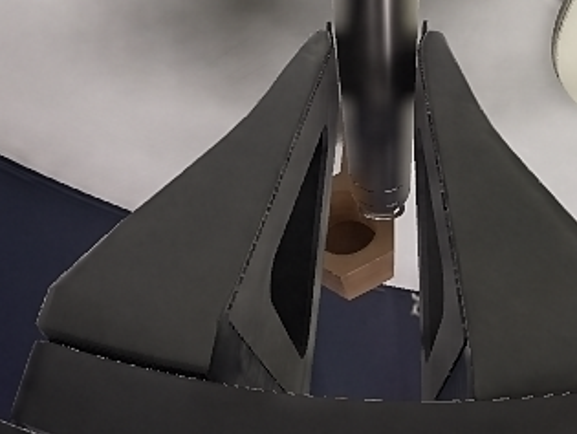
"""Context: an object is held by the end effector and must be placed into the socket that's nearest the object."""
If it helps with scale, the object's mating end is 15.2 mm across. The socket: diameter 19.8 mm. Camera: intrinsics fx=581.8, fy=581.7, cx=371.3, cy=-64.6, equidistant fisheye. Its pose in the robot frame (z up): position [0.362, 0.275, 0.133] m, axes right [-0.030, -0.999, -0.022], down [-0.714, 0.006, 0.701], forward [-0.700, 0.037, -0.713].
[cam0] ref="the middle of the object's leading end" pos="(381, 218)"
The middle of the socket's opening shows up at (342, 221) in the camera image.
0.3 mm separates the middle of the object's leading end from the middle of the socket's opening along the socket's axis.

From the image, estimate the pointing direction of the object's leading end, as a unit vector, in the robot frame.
[-0.99, 0.00, 0.17]
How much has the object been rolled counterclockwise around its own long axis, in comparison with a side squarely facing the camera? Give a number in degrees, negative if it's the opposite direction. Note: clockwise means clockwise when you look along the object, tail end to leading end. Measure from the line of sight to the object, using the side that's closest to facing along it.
-2.8
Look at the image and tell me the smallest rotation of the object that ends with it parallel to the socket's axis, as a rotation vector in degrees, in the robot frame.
[0, -10, 0]
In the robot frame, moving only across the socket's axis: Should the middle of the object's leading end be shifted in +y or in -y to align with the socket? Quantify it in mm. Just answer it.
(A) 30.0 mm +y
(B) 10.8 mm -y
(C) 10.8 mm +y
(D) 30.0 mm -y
C
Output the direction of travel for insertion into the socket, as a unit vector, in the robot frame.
[-1.00, 0.00, 0.00]
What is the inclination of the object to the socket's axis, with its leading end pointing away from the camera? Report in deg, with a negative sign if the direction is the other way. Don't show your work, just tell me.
-9.5
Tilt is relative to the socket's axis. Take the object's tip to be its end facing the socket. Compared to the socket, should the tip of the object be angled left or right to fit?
Right.
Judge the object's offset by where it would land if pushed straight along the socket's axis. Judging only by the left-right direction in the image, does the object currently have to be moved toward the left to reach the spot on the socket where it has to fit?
Yes
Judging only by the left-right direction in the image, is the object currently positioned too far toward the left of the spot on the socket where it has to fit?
No
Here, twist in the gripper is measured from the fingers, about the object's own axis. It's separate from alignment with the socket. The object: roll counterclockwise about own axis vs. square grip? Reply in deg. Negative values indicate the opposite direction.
-0.1
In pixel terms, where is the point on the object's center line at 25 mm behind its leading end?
(380, 172)
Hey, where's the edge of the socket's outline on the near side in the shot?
(347, 254)
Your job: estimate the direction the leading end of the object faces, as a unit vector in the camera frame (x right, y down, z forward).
[0.03, 0.82, 0.57]
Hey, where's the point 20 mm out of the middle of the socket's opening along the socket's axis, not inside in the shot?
(336, 198)
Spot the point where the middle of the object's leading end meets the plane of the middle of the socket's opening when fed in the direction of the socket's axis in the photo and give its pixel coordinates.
(381, 219)
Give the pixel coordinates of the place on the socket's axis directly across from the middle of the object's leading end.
(342, 221)
